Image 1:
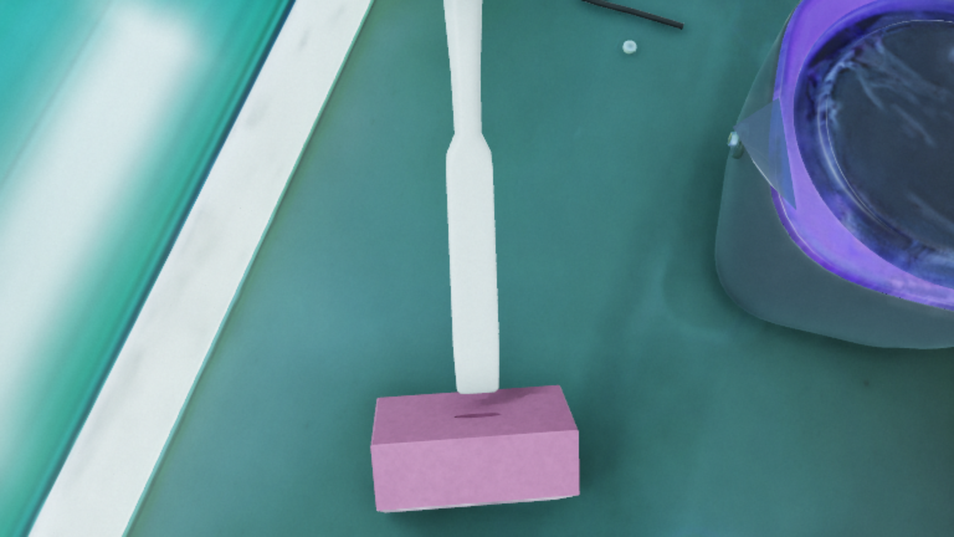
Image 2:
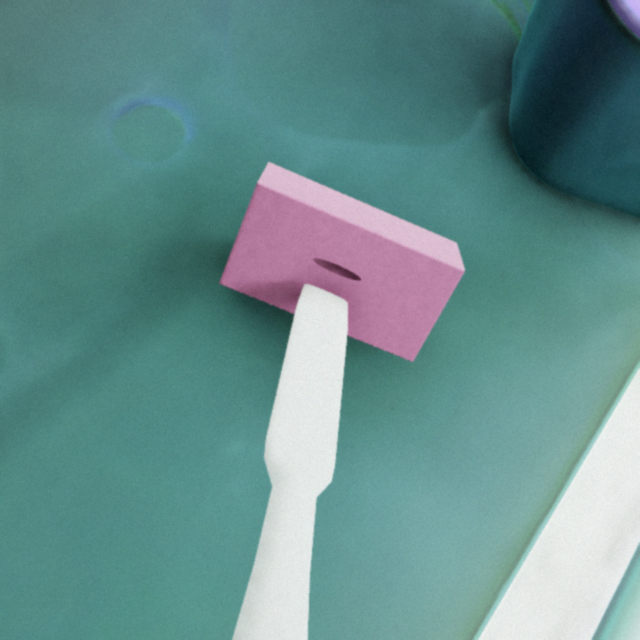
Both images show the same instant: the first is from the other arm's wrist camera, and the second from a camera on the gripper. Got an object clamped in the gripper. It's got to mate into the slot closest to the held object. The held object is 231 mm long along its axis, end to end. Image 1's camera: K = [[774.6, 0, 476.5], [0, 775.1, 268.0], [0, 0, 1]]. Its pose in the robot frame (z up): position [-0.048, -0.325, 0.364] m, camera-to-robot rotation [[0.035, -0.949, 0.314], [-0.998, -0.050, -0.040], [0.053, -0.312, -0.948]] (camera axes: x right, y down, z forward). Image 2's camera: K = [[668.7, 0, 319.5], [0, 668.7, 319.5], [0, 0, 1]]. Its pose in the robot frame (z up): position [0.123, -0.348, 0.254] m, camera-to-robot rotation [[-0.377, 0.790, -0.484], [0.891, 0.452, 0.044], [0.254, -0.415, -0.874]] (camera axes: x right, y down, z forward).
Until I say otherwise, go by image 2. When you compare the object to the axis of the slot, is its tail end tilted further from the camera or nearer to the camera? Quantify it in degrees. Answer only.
1.4° nearer

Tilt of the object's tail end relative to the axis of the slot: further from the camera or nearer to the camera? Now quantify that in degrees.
1.4° nearer

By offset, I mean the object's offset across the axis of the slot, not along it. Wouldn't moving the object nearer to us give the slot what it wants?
Yes

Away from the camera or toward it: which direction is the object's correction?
Toward the camera.
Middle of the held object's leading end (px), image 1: (478, 392)
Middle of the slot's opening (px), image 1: (477, 415)
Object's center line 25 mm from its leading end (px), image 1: (475, 334)
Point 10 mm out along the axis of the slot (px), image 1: (476, 392)
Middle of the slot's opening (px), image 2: (337, 269)
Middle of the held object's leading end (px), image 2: (326, 292)
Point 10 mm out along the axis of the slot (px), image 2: (335, 281)
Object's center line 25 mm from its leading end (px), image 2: (321, 324)
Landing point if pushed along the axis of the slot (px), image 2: (327, 284)
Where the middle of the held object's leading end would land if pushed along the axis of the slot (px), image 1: (478, 407)
